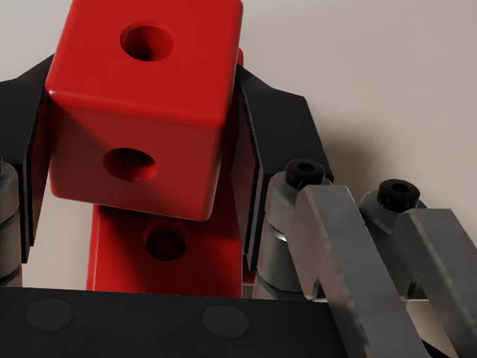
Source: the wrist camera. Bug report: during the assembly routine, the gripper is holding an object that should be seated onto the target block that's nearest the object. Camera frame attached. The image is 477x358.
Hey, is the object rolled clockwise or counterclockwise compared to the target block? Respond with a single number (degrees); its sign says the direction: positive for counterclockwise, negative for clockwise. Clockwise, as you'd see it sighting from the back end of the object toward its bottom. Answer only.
-6.5

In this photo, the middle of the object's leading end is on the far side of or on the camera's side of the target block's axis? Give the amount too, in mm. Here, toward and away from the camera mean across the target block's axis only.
0 mm
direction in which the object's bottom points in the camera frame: [-0.02, 0.63, 0.78]

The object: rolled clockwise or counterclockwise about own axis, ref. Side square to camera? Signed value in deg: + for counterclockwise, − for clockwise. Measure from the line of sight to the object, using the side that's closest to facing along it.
-6.8

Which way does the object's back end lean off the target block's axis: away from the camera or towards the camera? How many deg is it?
away, 14.4°

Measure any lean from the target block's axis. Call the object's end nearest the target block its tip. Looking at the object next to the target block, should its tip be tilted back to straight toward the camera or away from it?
Its tip should be tilted back away from the camera.
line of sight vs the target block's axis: 22.1°

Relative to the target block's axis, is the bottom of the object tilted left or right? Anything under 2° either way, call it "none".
none
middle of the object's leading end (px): (141, 150)
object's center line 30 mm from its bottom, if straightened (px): (143, 89)

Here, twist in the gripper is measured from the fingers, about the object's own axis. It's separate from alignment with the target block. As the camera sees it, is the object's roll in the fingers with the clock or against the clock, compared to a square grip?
with the clock
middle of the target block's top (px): (171, 166)
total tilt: 14.4°
